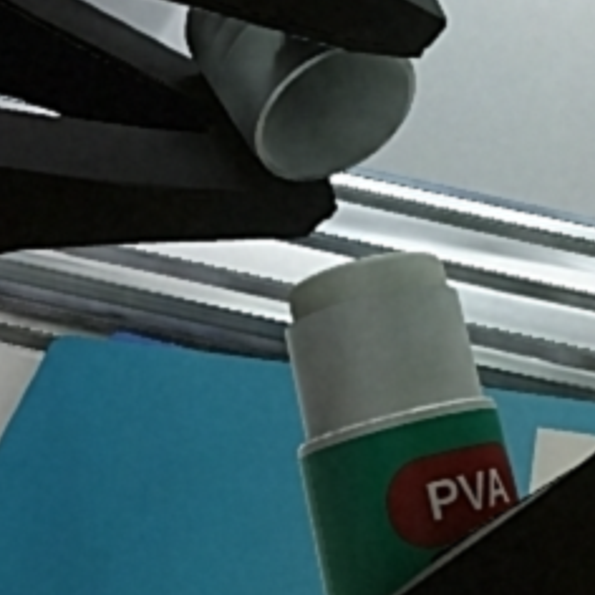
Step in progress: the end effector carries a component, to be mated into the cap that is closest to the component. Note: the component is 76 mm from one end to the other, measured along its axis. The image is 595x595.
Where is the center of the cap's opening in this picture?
[337, 113]
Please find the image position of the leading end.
[363, 273]
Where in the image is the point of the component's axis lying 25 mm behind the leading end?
[419, 528]
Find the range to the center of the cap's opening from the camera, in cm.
14.7 cm
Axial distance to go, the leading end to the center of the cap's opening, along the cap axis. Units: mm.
19 mm
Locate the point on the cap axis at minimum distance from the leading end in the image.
[422, 229]
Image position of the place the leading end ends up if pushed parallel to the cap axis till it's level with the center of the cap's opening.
[283, 152]
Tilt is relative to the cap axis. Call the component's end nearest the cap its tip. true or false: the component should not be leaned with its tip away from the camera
false
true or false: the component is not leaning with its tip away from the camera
true
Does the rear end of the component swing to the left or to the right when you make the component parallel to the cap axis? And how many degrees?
right, 21°
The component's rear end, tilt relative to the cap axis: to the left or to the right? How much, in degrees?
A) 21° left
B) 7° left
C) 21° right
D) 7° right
A
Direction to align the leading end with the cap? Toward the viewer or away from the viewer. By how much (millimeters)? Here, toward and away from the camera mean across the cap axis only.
0 mm
